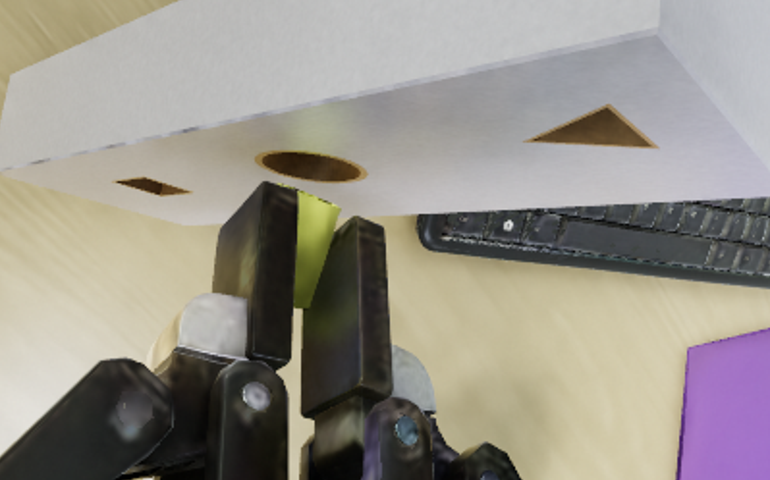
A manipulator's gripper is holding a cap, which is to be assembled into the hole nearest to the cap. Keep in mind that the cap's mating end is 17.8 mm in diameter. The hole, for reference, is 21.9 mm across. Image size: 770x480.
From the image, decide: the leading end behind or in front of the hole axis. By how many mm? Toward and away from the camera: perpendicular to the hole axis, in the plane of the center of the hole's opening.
4 mm in front

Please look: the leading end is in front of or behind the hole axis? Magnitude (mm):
4 mm in front

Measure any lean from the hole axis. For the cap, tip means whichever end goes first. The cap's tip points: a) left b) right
b

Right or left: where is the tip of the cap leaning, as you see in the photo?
right

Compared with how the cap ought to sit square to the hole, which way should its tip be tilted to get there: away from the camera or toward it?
Away from the camera

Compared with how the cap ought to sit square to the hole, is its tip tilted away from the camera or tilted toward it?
Toward it
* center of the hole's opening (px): [311, 167]
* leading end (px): [309, 195]
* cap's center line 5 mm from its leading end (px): [300, 216]
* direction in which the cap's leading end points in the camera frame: [0.37, -0.92, -0.10]
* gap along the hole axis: 7 mm
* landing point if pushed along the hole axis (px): [314, 163]
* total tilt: 21 deg
